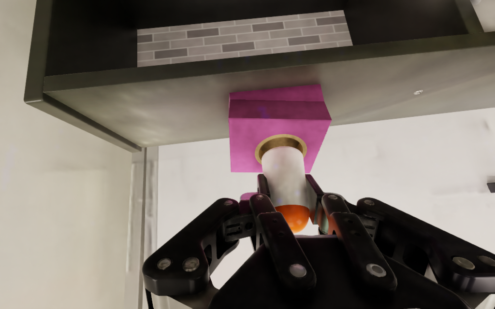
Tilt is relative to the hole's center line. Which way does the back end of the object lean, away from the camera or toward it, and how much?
Away from the camera, 7.7 degrees.
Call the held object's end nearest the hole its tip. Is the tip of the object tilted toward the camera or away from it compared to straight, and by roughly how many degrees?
Toward the camera, 7.7°
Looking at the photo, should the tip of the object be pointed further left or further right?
It should be pointed further left.
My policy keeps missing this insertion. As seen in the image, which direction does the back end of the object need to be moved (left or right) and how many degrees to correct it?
Right, 1.5 degrees
